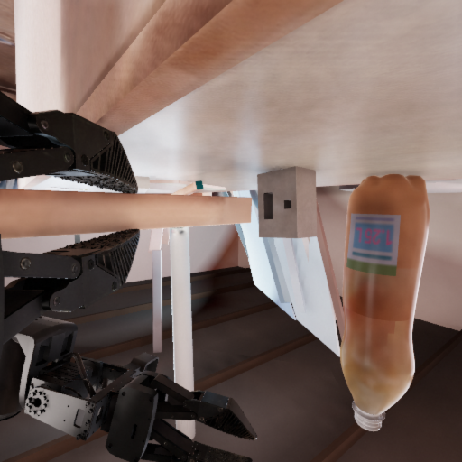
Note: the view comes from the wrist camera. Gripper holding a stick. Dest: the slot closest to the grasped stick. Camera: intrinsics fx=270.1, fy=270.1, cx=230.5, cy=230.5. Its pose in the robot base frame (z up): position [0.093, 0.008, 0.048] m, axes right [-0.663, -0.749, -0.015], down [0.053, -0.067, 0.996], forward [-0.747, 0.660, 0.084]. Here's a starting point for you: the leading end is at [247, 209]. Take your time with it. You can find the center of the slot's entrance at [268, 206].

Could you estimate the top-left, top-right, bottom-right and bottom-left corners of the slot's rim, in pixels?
[263, 193], [272, 192], [273, 219], [264, 219]
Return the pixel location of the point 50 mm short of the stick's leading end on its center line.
[212, 210]
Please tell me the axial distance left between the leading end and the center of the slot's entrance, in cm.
3.25 cm
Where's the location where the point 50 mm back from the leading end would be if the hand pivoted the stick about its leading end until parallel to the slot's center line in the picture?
[209, 209]
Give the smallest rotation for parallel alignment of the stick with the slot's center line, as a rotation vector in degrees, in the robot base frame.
[0, 1, 5]
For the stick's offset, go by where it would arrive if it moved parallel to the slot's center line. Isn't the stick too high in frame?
No
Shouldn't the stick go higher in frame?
Yes
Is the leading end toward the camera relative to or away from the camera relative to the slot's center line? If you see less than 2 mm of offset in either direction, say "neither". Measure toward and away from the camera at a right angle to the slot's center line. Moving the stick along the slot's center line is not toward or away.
neither
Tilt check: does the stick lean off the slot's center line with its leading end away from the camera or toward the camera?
away
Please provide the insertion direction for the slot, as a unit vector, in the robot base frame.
[-0.99, -0.15, 0.00]
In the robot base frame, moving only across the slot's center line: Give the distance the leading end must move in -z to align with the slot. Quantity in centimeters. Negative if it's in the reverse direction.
0.46
